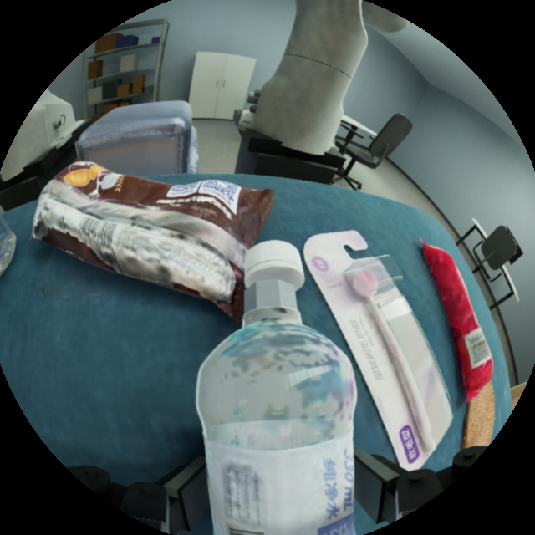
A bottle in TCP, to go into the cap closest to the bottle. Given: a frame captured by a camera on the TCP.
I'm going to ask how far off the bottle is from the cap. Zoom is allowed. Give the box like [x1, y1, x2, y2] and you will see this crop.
[170, 210, 400, 440]
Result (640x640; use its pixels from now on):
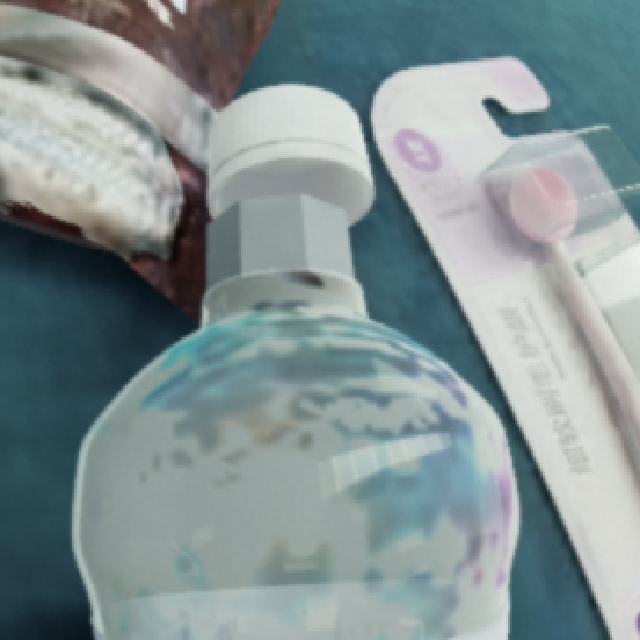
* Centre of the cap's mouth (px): (291, 206)
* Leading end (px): (278, 231)
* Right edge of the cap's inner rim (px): (367, 199)
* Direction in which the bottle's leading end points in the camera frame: [-0.05, -0.81, 0.59]
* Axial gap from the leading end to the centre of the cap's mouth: 5.8 mm
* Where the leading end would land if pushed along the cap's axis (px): (276, 202)
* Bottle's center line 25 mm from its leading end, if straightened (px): (289, 374)
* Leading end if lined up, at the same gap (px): (294, 234)
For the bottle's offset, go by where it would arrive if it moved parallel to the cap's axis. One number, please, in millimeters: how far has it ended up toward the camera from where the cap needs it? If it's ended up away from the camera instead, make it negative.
+1.7 mm
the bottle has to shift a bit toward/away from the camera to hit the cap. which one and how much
away, 1.7 mm
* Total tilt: 1 degree
